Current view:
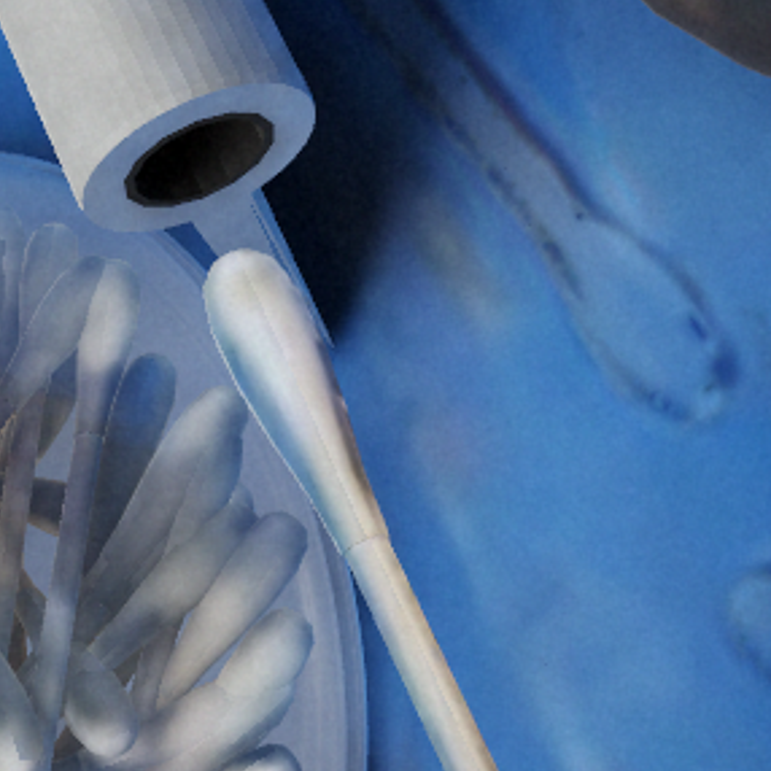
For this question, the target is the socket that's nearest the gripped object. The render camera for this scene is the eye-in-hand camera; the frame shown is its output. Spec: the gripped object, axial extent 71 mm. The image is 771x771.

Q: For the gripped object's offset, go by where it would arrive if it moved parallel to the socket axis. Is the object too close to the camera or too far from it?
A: Too close
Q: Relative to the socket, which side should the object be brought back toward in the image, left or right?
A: Right
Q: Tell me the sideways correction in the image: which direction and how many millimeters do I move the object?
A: Right, 0.7 mm
